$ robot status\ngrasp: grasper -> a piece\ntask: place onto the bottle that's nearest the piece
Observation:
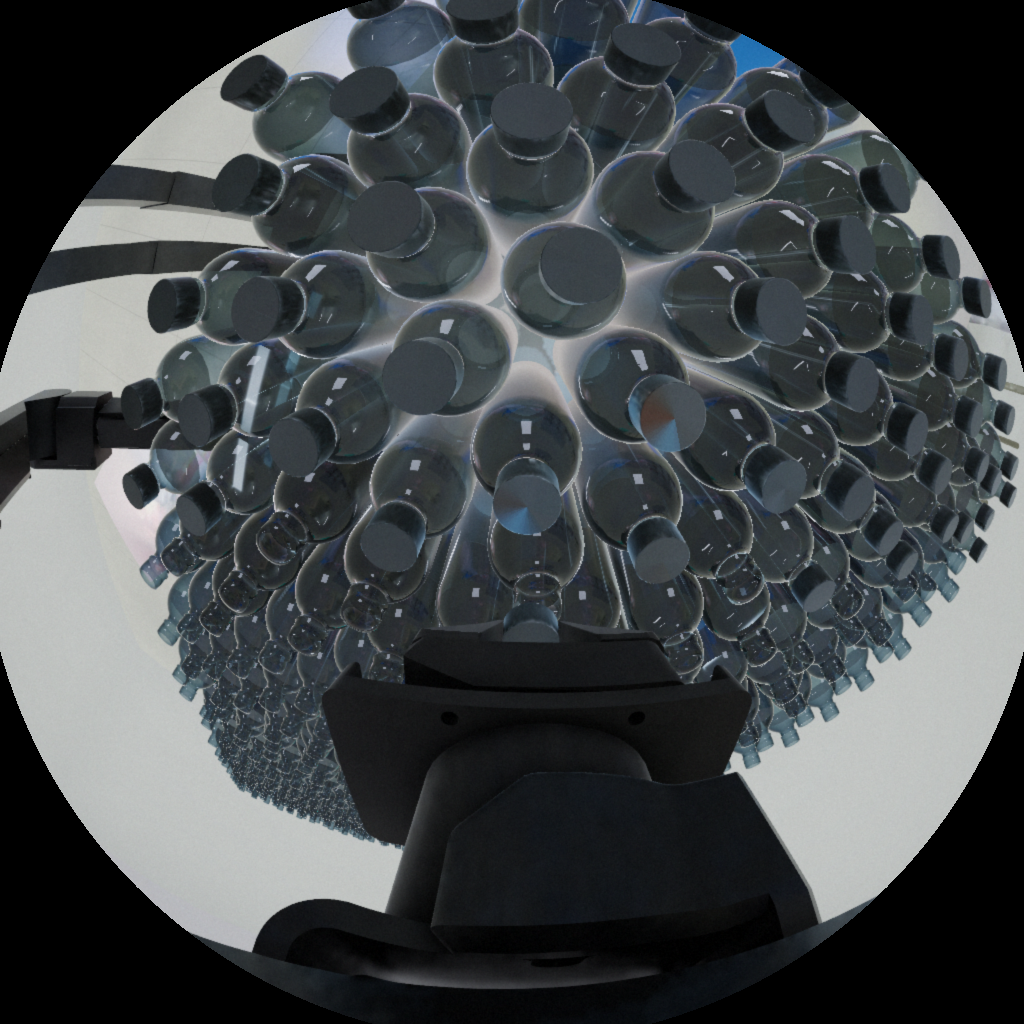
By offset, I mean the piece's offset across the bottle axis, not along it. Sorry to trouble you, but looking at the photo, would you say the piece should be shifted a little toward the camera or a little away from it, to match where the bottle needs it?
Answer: toward

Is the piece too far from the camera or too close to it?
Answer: Too far from the camera, by 4.0 mm.

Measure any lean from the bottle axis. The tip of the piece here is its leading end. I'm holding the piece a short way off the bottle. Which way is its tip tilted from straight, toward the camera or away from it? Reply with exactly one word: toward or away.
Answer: away

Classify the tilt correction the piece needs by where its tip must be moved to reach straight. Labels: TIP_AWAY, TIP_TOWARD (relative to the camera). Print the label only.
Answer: TIP_TOWARD

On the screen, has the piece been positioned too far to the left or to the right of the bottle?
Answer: It has been positioned too far to the left.
